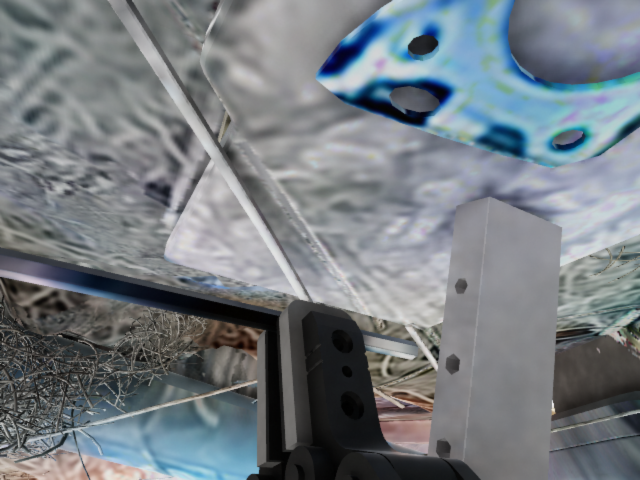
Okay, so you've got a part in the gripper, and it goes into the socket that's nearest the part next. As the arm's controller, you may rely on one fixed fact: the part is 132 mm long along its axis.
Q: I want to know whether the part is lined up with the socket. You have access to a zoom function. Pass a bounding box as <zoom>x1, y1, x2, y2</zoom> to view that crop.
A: <zoom>340, 290, 480, 430</zoom>
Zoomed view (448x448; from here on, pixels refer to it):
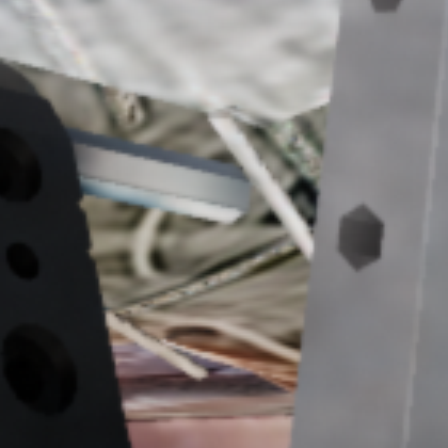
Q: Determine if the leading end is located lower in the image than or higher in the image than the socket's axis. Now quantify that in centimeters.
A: 0.18 cm higher
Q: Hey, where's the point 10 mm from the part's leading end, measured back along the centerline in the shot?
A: (158, 178)
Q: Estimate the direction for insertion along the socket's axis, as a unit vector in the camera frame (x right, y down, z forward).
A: [0.87, 0.26, 0.41]
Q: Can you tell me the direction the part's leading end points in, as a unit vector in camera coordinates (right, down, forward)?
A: [0.85, 0.28, 0.45]
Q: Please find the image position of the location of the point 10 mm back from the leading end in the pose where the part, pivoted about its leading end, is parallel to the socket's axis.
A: (155, 178)
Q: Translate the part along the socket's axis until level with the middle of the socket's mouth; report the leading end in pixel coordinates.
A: (361, 220)
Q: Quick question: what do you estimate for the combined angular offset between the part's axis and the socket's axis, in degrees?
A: 3
